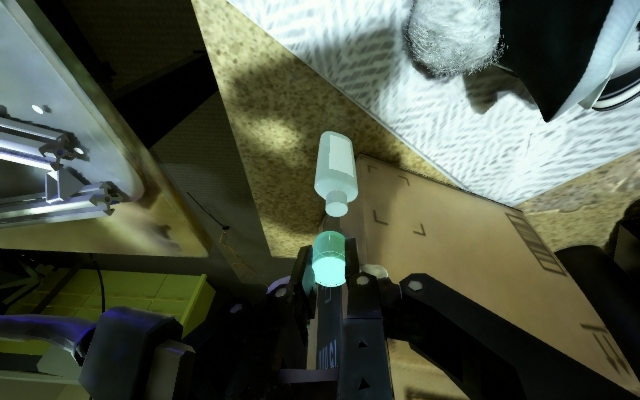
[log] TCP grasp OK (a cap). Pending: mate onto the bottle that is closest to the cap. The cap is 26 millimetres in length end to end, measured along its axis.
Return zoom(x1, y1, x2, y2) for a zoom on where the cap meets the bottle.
zoom(260, 130, 410, 280)
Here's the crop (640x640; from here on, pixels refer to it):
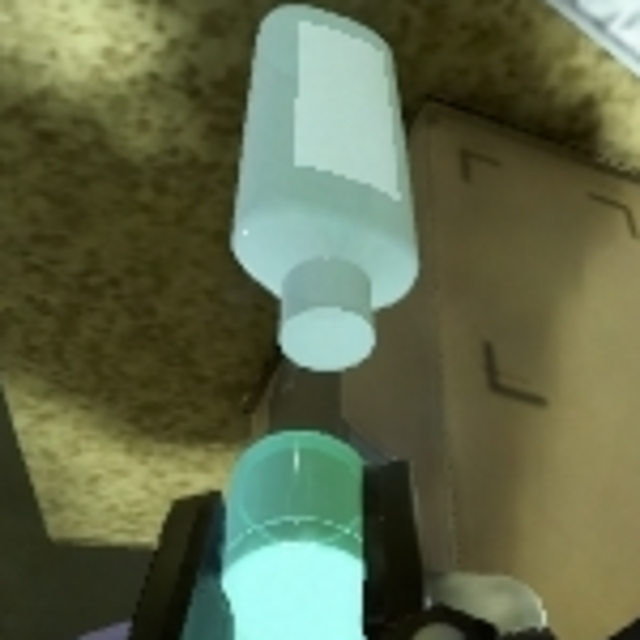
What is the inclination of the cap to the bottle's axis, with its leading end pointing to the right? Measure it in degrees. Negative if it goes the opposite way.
-1
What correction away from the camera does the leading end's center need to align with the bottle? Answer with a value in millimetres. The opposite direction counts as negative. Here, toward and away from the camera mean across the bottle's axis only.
2
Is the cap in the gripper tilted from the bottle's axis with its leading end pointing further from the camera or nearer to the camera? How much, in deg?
21° further
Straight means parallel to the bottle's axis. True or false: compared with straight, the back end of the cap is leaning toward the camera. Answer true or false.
true
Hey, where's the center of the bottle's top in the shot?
x=326, y=340
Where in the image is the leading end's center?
x=301, y=488
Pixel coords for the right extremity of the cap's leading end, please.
x=372, y=490
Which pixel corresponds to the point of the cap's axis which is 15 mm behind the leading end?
x=300, y=554
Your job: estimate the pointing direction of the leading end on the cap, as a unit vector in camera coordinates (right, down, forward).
[0.05, -0.43, 0.90]
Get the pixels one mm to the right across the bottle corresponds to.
5.4
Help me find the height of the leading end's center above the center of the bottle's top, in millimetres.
33
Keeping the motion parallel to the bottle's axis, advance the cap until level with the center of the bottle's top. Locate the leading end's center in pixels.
x=304, y=333
